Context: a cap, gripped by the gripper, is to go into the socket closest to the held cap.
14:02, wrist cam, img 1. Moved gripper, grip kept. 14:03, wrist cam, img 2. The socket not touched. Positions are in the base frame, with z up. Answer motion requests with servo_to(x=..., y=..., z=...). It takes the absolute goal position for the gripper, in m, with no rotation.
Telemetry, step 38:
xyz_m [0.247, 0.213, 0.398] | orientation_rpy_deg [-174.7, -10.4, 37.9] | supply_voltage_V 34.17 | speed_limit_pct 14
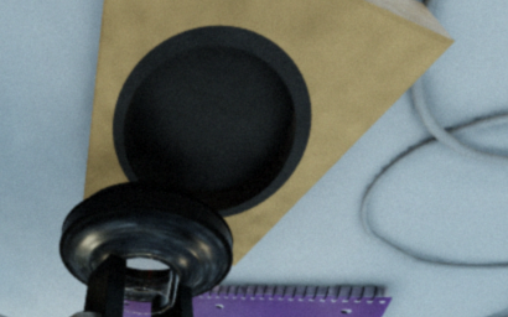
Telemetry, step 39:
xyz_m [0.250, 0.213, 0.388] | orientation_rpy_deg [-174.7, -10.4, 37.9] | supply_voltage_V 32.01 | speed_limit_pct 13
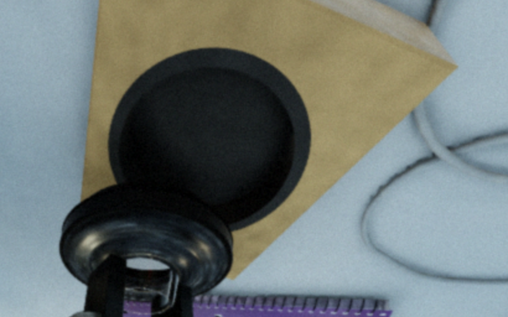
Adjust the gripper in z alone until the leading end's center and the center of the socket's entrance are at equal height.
servo_to(x=0.250, y=0.213, z=0.355)
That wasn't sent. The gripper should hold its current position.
servo_to(x=0.250, y=0.213, z=0.388)
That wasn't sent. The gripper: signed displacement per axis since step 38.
[0.003, 0.000, -0.010]
